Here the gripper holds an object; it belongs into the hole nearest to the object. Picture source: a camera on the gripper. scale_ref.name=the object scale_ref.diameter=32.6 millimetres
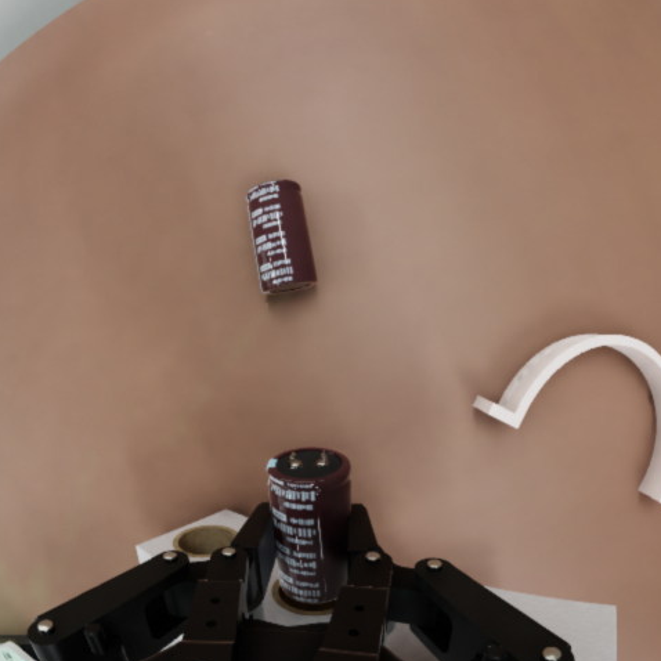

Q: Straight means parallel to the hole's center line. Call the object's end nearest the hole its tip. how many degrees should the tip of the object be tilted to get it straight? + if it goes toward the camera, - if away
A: +7.7°

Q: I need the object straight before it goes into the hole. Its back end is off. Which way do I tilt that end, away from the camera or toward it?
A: Away from the camera.
